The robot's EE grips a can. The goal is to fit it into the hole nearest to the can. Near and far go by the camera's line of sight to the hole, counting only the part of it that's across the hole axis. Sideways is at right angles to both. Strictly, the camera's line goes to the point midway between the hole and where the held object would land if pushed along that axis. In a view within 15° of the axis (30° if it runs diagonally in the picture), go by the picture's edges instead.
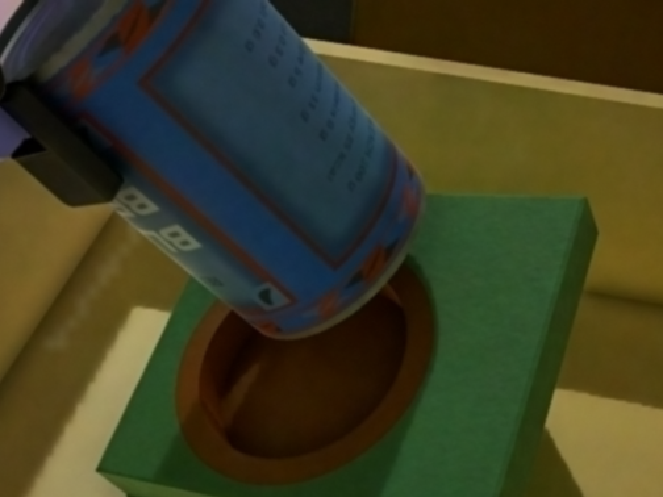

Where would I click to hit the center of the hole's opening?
(299, 354)
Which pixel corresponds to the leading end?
(333, 246)
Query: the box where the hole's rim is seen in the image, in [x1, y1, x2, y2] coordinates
[198, 262, 406, 458]
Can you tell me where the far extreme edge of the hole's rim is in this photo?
(254, 288)
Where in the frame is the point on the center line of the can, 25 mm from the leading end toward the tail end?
(284, 198)
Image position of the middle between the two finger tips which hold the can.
(187, 104)
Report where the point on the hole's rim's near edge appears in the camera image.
(351, 431)
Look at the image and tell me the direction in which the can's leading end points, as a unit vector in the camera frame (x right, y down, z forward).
[0.61, 0.56, 0.56]
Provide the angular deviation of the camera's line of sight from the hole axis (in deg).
41.3°
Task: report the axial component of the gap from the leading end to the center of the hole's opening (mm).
15 mm
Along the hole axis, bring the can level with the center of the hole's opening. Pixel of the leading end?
(351, 273)
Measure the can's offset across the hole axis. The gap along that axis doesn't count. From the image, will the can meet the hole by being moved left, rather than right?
Yes
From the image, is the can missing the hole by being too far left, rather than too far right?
No
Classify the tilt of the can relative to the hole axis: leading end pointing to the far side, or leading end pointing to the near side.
near side
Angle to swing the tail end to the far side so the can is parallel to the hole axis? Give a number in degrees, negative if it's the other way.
-13.5
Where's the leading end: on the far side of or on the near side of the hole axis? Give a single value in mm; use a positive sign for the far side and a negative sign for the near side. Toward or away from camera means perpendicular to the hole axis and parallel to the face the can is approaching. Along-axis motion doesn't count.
+16
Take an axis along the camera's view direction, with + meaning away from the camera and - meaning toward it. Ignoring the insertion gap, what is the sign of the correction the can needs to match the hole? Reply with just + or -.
-
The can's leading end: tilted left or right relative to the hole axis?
right
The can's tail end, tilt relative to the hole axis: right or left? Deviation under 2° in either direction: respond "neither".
left
